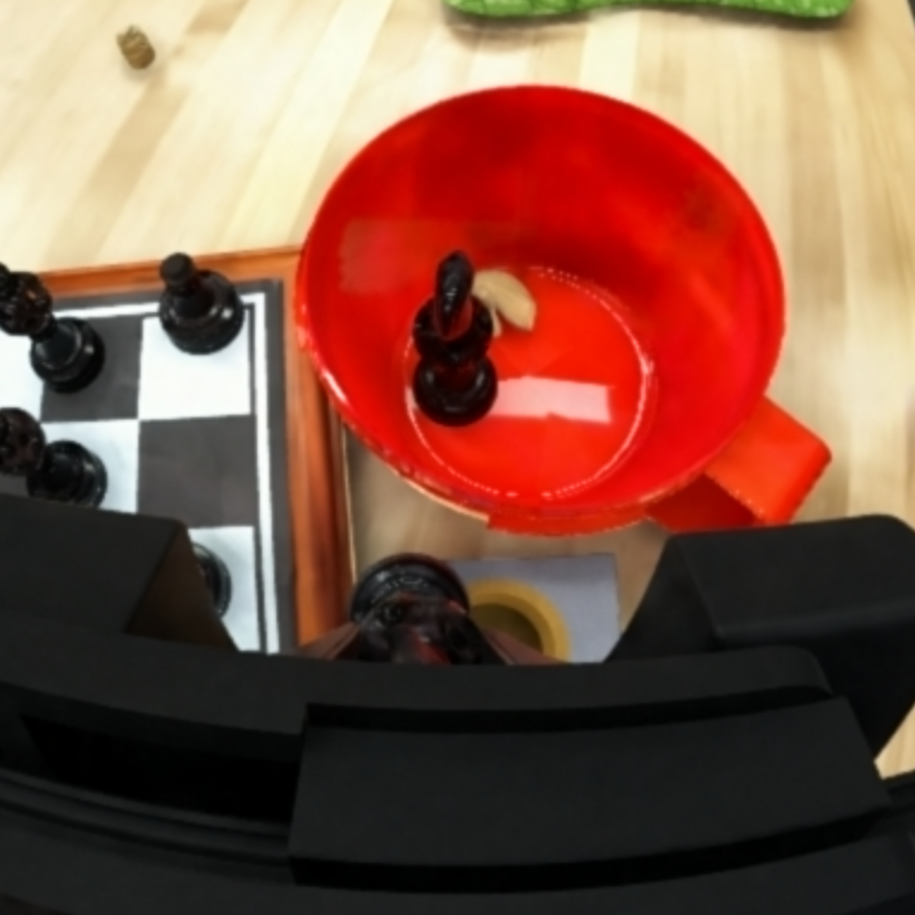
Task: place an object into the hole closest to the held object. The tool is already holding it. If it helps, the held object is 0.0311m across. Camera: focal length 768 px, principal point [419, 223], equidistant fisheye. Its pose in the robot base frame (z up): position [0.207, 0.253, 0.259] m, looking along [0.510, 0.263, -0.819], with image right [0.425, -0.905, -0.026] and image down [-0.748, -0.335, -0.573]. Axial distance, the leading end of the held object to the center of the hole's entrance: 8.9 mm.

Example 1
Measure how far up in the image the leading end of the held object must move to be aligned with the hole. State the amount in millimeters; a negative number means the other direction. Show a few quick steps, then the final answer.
Leading end at [409, 611], hole at [494, 650]
Gap along the axis ≈ 8.9 mm
Pushed straight in, it lands at [411, 614]
Its miss has a component of 37.7 px up in the image
Scale that way ≈ 3.63 px/mm
Offset = 37.7 / 3.63 = 10.4 mm
=> -10.4
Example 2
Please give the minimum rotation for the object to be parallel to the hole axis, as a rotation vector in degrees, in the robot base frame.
[-11, 14, 0]
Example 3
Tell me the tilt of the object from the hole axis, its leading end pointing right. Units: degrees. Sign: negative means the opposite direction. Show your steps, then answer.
Leading end at [409, 611]
30 mm back along its center line: [414, 637]
If it were straight, that would be at [404, 596]
The difference has a component of 9.7 px right
At about 4.64 px/mm, that's 9.7 / 4.64 = 2.1 mm
Its back end leans asin(2.1 / 30) = 4° that way, so its leading end points left
=> -4
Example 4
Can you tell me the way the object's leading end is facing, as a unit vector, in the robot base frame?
[0.24, 0.19, -0.95]
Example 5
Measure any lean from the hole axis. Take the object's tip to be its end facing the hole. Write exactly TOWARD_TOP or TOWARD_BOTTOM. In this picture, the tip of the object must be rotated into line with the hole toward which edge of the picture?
TOWARD_BOTTOM
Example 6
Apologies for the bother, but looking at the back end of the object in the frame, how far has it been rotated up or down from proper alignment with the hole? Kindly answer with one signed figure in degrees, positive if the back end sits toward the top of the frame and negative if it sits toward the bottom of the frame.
-18°
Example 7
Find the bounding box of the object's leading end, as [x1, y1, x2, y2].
[348, 552, 470, 667]
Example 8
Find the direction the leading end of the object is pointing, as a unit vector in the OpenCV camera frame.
[-0.05, 0.30, 0.95]
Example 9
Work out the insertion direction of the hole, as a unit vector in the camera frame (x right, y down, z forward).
[0.03, 0.57, 0.82]
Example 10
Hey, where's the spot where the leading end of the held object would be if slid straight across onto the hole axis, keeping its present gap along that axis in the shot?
[497, 648]
